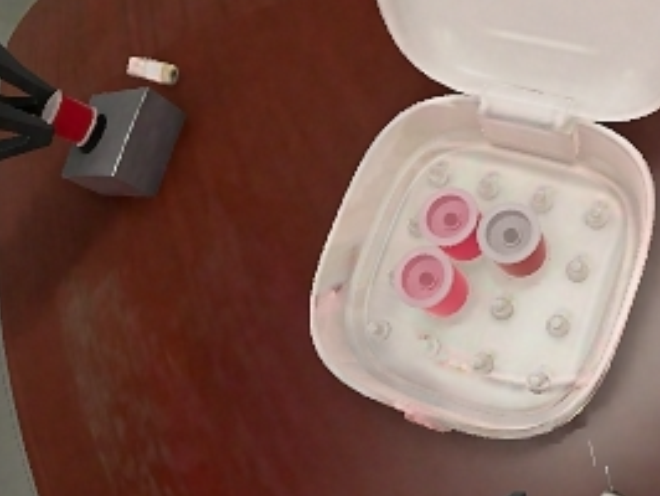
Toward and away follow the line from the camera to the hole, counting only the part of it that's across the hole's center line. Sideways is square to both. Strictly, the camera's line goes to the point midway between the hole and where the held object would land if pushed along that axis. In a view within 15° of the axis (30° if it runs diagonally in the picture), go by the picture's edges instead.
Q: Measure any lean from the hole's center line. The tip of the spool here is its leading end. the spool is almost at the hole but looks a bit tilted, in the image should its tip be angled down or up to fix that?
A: its tip should be angled down.

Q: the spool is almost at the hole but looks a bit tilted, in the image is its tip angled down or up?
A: its tip is angled up.

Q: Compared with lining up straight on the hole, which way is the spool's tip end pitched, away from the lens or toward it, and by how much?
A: Toward the lens, 7.4°
